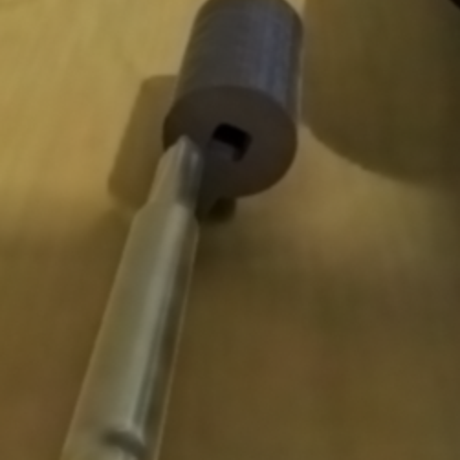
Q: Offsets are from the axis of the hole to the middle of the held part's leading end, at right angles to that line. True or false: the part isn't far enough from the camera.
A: True
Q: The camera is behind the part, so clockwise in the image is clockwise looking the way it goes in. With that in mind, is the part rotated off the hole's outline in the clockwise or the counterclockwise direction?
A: It's rotated off in the clockwise direction.
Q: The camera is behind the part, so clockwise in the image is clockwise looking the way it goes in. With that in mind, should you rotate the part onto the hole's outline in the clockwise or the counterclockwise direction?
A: Rotate it in the counterclockwise direction.
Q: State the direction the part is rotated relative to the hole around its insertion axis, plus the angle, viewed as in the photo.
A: clockwise, 14°
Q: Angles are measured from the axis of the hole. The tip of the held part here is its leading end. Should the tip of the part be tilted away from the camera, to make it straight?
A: No
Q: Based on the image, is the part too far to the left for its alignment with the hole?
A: Yes
